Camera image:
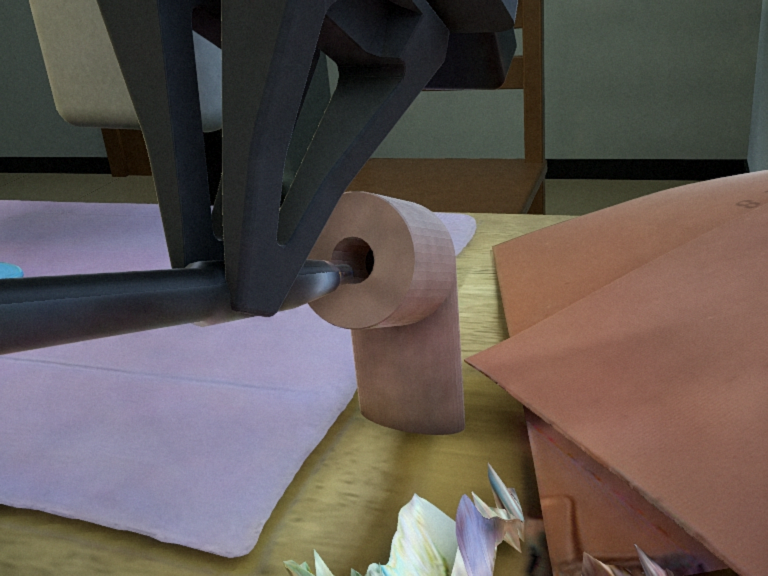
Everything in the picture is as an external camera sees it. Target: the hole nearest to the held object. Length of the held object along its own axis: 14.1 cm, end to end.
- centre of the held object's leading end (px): (344, 274)
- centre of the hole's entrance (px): (352, 260)
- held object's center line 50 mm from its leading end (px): (240, 286)
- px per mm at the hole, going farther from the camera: 3.2
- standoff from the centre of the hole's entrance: 2 mm
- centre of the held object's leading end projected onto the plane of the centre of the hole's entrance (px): (349, 274)
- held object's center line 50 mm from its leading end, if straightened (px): (232, 270)
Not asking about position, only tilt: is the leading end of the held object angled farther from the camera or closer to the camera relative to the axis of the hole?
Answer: farther
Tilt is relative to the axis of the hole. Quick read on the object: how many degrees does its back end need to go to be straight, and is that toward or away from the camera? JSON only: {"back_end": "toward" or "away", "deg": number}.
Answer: {"back_end": "away", "deg": 3}
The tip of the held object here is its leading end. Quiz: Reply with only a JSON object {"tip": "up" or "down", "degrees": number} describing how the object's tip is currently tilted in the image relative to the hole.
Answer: {"tip": "up", "degrees": 4}
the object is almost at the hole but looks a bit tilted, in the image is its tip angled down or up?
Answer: its tip is angled up.
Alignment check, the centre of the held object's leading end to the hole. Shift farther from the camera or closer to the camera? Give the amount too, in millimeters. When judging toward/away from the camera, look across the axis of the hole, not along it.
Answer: closer, 1 mm
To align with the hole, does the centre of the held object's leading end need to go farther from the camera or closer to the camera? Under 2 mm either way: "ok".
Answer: ok
